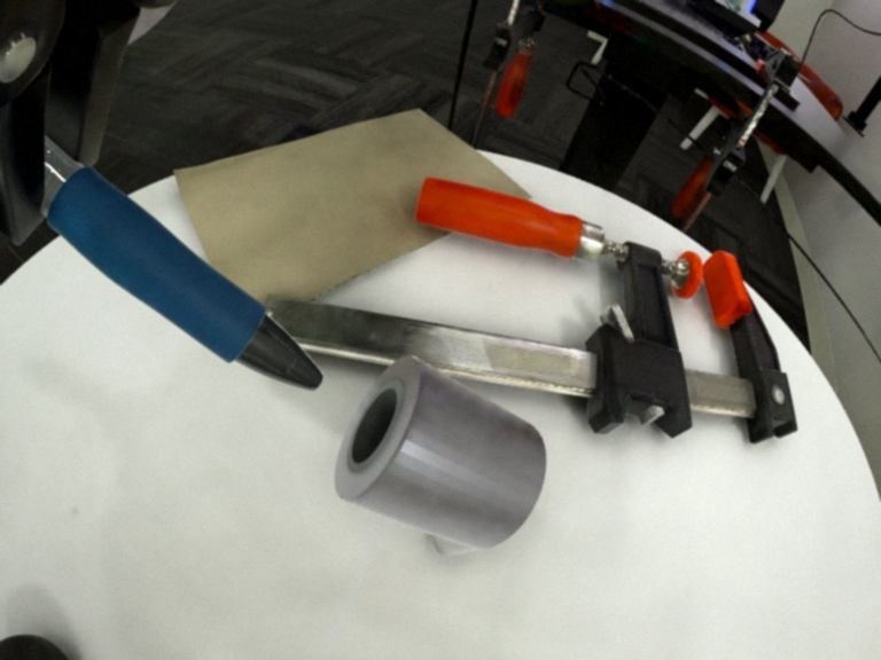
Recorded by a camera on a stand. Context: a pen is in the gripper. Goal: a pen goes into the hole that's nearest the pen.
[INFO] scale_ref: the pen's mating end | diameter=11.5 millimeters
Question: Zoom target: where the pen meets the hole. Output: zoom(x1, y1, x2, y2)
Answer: zoom(160, 140, 530, 510)
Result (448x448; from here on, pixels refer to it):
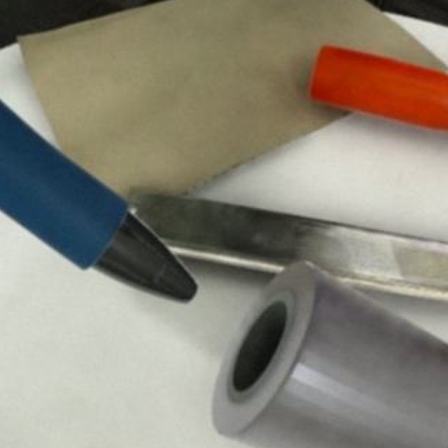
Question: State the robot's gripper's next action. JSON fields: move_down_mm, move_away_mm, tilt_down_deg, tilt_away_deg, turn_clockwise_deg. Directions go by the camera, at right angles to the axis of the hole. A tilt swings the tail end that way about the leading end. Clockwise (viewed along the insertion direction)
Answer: {"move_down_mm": 2.2, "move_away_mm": 7.5, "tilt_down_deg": 4, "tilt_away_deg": 12, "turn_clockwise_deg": 0}
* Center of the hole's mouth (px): x=258, y=345
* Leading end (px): x=191, y=294
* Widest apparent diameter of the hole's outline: 101 px
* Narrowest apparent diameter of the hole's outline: 33 px
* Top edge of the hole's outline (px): x=281, y=300
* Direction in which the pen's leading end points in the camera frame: [0.65, 0.56, 0.51]
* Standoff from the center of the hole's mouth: 16 mm
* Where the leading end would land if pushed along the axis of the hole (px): x=278, y=340
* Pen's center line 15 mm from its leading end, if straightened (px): x=103, y=243
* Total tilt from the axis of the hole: 12°
